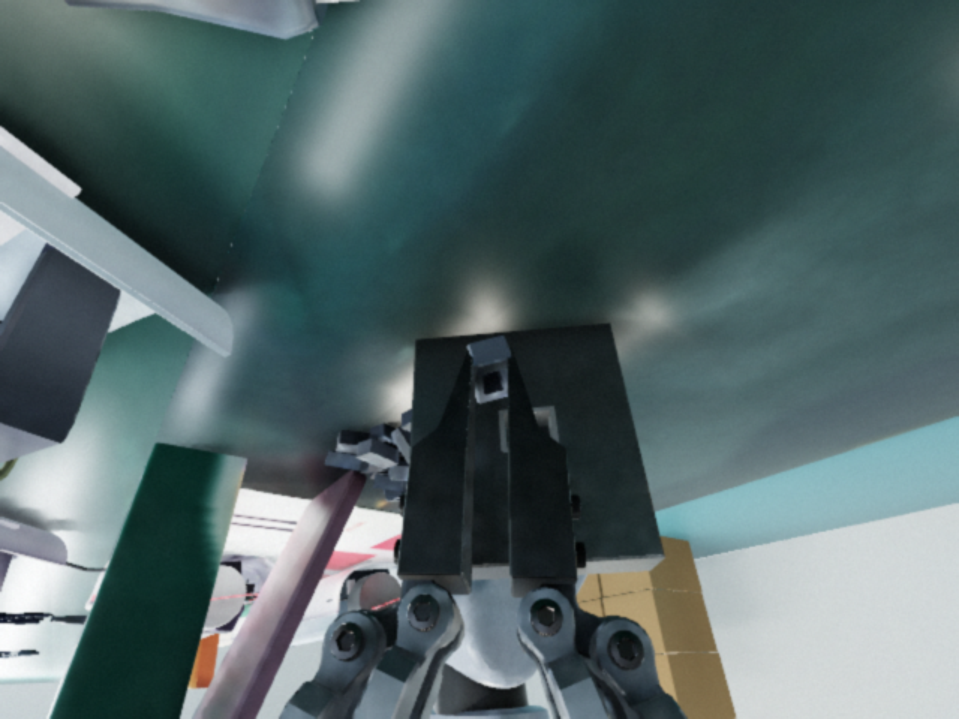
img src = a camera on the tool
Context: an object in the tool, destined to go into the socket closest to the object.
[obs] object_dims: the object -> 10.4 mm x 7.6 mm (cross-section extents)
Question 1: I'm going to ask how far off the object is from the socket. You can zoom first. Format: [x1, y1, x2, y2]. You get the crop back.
[430, 260, 620, 450]
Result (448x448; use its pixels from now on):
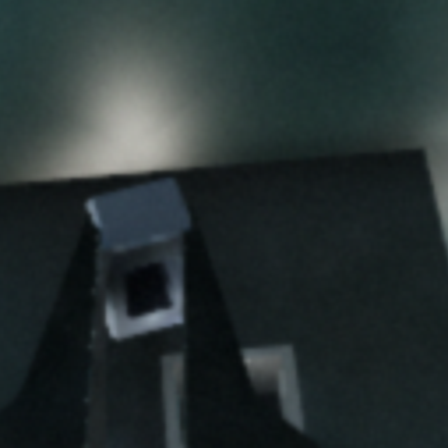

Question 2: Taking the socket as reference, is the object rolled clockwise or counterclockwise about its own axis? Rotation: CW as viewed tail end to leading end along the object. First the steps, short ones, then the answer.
Across its leading end, its midline runs from [104, 317] to [184, 295]
Matched to the socket, that would run from [103, 308] to [186, 304]
So it's rolled about 14° counterclockwise
Answer: counterclockwise

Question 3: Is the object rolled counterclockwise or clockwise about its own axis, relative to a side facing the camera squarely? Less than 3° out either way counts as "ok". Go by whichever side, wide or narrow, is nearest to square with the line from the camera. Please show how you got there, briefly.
Across its leading end, its midline runs from [104, 317] to [184, 295]
Square to the camera, that would run from [103, 308] to [186, 304]
So it's rolled about 15° counterclockwise
Answer: counterclockwise

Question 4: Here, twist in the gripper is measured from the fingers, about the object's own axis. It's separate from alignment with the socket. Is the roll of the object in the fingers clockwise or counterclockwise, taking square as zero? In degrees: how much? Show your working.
Across its leading end, its midline runs from [104, 317] to [184, 295]
Square in the fingers, that would run from [103, 306] to [186, 306]
So it's rolled about 17° counterclockwise
Answer: counterclockwise, 17°

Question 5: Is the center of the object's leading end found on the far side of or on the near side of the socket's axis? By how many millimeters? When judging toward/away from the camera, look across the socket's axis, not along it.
far side, 4.4 mm

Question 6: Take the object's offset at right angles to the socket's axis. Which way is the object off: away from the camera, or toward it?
away

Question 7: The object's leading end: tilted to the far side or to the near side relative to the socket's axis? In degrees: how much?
near side, 1°

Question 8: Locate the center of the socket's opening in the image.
[231, 399]

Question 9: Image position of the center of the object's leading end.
[144, 306]

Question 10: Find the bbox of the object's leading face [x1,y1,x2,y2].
[96, 271, 193, 343]

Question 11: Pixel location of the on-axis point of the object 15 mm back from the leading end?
[141, 237]

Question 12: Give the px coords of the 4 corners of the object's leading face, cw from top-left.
[96, 292], [175, 271], [193, 320], [112, 343]

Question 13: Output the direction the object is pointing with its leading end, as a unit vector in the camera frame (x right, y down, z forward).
[0.04, 0.57, 0.82]

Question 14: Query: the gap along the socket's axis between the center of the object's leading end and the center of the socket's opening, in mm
19.7 mm

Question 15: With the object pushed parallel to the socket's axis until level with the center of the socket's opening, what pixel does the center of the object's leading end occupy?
[155, 376]

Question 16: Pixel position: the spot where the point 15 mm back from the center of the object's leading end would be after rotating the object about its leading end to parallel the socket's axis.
[134, 240]

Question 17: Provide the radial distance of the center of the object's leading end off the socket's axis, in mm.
11.0 mm
